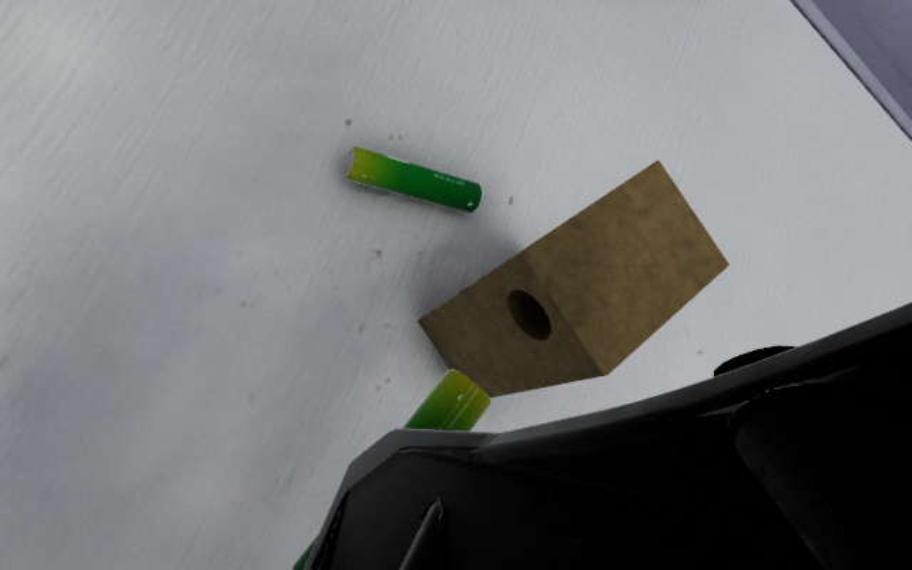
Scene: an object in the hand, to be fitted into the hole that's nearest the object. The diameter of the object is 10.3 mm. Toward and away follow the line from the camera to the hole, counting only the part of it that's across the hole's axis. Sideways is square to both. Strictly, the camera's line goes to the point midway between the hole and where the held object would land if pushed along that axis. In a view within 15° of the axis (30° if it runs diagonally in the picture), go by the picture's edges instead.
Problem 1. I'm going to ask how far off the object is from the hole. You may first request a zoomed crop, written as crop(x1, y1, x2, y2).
crop(370, 210, 680, 520)
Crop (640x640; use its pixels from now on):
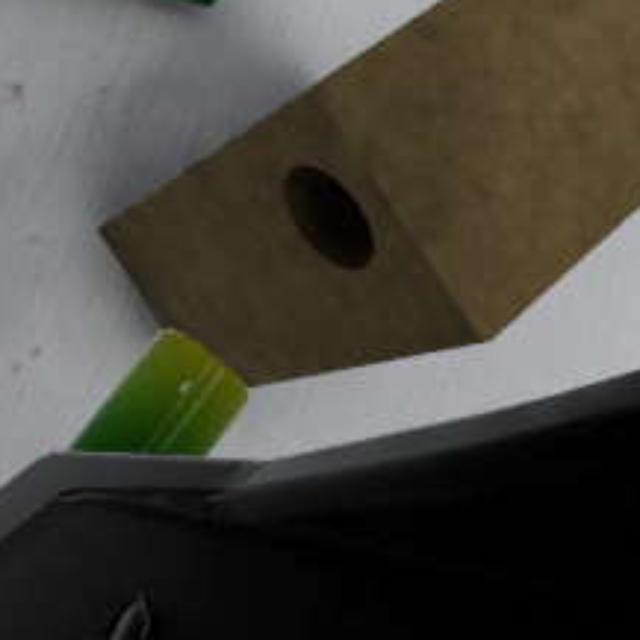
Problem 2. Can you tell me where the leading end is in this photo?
(208, 360)
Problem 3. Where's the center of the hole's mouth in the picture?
(327, 218)
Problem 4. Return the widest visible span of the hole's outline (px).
123 px
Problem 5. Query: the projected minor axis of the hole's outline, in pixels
63 px
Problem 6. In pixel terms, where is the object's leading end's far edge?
(197, 364)
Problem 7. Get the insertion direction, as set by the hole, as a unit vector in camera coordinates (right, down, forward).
[0.74, -0.49, 0.45]
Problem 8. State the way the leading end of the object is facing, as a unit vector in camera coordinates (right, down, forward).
[0.61, -0.73, 0.30]
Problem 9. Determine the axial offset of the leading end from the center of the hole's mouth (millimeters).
25.1 mm
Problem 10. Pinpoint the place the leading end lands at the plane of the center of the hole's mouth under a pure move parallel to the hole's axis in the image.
(389, 219)
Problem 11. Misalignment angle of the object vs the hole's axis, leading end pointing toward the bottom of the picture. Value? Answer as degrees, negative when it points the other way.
-14
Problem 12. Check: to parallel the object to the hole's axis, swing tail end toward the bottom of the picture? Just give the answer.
no
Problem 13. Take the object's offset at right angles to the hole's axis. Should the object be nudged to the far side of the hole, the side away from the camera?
Yes
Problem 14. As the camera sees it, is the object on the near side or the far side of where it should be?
the near side
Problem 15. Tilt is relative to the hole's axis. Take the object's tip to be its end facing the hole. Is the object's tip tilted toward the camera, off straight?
Yes.
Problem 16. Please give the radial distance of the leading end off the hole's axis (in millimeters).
10.3 mm
